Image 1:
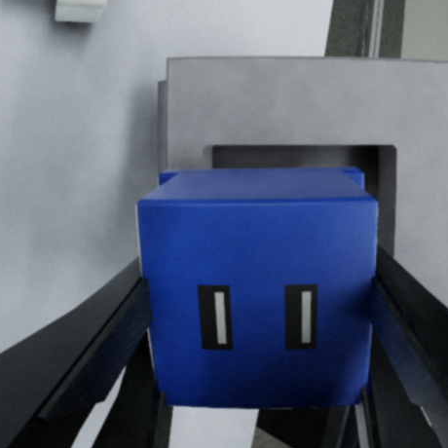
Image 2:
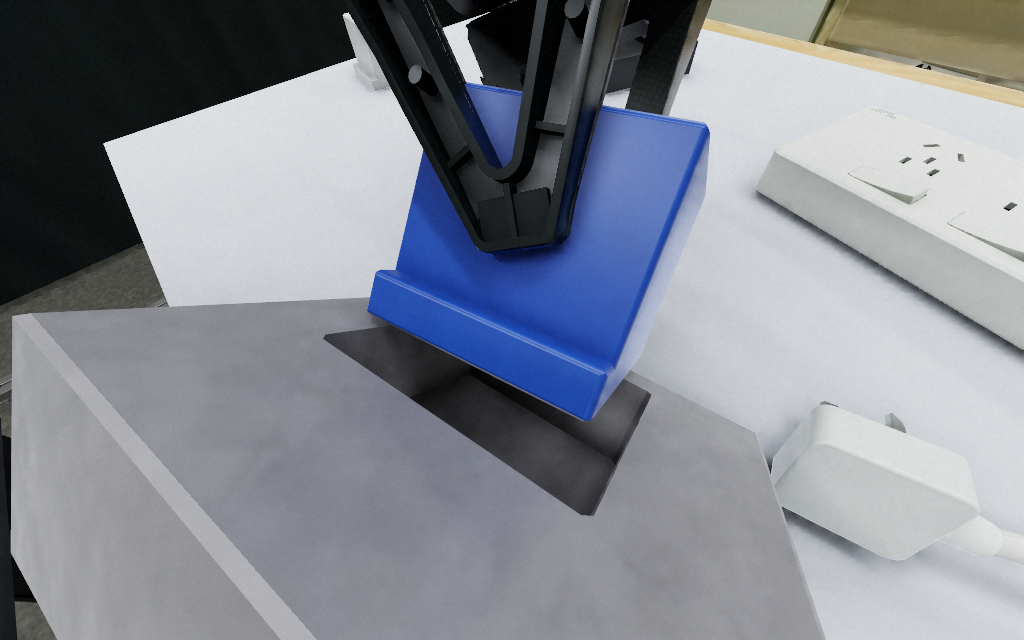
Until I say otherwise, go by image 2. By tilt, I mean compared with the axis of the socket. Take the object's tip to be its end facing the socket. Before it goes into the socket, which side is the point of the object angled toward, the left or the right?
It's angled toward the right.

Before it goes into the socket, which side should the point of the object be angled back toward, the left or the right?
It should be angled back toward the left.

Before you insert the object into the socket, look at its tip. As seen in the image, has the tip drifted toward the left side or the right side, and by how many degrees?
The right side, 3 degrees

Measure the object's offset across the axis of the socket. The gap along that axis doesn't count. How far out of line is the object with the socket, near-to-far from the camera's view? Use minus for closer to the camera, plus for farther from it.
+12.1 mm
